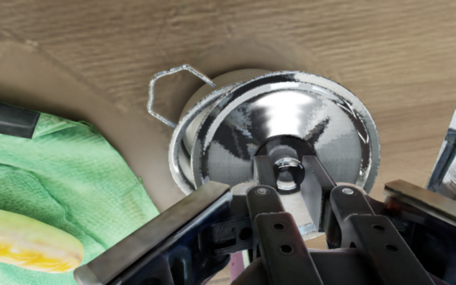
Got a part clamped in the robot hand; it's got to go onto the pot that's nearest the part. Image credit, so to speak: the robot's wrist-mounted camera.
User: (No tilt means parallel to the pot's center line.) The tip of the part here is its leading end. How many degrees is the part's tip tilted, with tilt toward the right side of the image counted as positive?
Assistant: 2.3°
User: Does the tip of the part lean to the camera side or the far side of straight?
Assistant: It leans to the far side, by 17.1°.
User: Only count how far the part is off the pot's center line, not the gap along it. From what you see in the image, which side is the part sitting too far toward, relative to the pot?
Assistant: The right
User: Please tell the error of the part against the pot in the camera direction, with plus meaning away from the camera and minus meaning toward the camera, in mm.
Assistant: -6.5 mm
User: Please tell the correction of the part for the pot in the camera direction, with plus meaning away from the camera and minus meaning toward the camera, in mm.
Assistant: +6.5 mm
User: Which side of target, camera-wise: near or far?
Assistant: Near.
